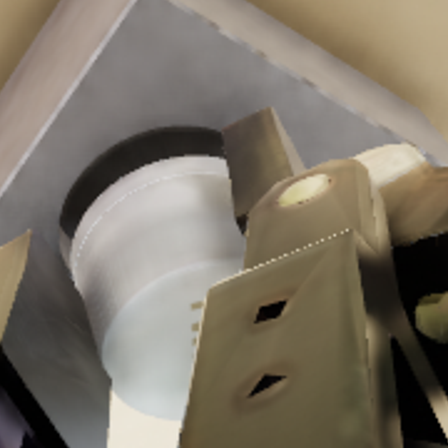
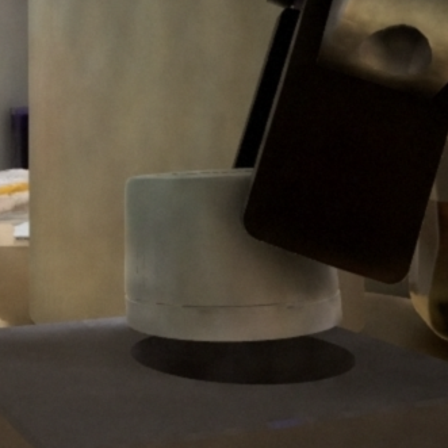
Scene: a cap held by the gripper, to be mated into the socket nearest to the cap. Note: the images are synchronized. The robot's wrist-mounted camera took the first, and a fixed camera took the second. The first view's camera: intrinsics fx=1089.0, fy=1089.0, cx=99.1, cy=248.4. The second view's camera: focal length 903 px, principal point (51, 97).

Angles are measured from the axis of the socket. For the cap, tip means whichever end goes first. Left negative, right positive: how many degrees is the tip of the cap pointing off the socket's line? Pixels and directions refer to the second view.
3°
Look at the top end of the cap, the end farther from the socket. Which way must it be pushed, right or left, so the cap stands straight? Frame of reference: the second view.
Right
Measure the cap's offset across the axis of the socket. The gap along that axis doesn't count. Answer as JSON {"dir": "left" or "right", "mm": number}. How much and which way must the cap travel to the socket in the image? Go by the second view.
{"dir": "right", "mm": 1}
